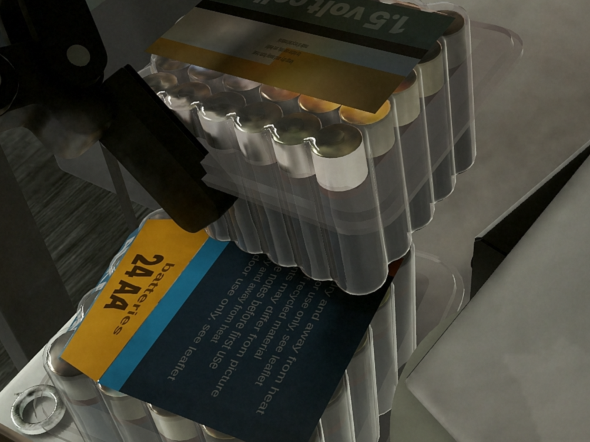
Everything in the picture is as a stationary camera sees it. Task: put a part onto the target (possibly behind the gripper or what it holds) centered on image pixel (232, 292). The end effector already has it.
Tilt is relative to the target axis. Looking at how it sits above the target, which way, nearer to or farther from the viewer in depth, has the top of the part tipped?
Away from the viewer

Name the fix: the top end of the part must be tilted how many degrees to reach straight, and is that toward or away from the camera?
2.9 degrees toward the camera

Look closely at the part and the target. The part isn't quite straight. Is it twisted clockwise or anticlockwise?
clockwise

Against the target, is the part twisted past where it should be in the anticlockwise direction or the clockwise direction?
clockwise

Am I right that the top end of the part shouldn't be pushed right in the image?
No

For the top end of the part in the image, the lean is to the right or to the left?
left

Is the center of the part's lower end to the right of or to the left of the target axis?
right

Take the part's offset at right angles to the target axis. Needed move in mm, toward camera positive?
17.8 mm

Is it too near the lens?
No

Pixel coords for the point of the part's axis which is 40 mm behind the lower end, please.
(287, 53)

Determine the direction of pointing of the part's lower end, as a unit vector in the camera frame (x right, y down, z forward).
[0.18, 0.71, 0.68]

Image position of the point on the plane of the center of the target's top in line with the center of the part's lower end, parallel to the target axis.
(321, 224)

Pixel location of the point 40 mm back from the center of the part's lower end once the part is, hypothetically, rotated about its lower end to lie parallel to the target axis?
(302, 55)

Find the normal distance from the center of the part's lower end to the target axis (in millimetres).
30.9 mm
